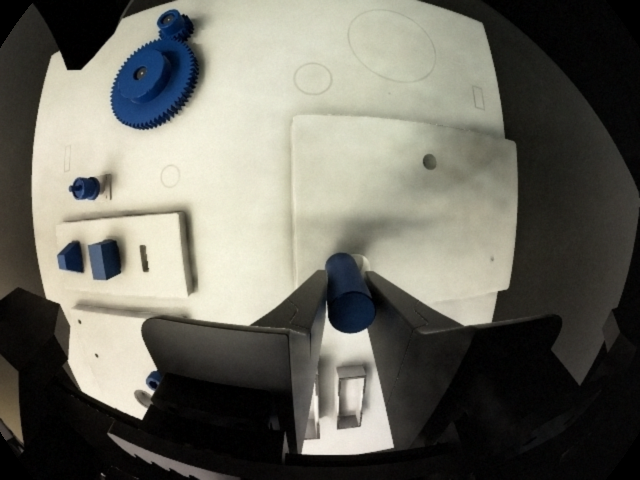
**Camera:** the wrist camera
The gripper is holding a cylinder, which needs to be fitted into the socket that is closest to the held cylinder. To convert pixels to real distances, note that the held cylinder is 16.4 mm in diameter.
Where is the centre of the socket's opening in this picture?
[354, 269]

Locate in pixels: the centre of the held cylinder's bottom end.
[340, 267]

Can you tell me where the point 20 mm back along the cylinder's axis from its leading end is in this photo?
[344, 282]

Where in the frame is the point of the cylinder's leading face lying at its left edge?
[324, 267]

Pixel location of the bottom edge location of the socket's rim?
[354, 284]

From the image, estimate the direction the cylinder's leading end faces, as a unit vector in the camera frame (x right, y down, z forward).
[0.00, -0.21, 0.98]

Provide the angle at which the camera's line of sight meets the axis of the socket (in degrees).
20.4

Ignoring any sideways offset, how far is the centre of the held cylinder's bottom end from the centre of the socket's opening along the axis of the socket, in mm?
3 mm

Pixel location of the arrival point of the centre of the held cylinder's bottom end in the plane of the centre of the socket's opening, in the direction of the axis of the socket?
[339, 266]

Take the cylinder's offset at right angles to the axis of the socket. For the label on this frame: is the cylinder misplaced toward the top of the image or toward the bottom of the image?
Top

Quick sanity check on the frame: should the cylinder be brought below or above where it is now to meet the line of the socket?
Below

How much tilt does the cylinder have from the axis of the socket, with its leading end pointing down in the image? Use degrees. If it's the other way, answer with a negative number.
-3.1

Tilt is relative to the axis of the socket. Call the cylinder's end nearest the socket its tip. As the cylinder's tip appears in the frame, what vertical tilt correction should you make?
Tip tilted down

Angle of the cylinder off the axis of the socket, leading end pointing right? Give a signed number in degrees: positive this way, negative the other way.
5.1

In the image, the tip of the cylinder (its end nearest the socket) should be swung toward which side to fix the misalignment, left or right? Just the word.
left
